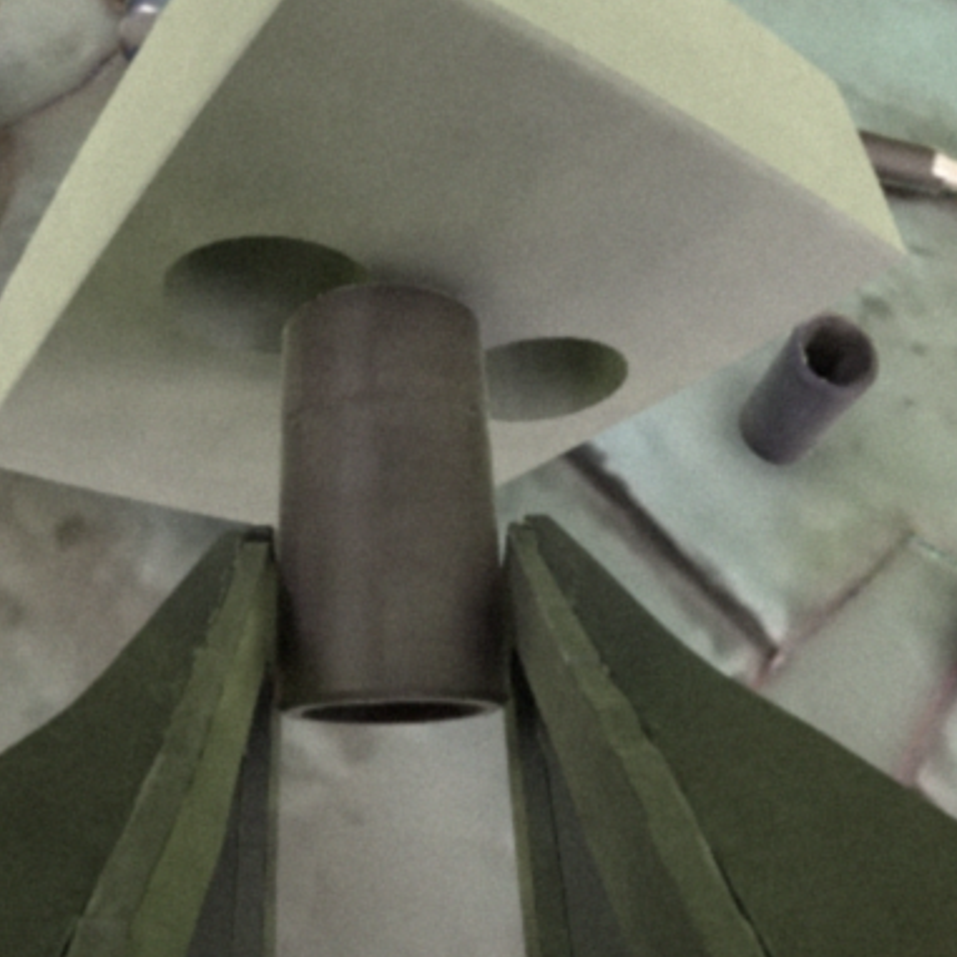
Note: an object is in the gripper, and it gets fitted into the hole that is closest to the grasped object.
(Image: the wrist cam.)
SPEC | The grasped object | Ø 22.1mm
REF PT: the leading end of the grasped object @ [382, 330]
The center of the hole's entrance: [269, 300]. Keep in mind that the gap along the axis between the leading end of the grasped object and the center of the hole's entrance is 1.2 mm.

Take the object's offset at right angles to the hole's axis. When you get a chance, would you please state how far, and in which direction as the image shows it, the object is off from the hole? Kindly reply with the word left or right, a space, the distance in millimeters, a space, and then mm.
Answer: right 12.5 mm

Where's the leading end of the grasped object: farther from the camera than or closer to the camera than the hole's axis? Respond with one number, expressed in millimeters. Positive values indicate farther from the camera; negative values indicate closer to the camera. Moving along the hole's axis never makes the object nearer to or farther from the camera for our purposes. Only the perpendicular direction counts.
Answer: 4.3

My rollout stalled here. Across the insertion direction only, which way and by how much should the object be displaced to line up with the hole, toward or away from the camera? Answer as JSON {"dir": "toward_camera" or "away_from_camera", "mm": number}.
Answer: {"dir": "toward_camera", "mm": 4.3}
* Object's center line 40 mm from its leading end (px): [392, 689]
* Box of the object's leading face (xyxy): [283, 275, 480, 376]
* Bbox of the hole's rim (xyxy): [159, 235, 380, 353]
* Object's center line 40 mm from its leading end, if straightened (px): [393, 690]
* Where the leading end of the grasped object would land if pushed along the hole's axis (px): [381, 321]
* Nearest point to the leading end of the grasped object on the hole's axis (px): [269, 310]
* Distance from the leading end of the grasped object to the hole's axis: 13.2 mm
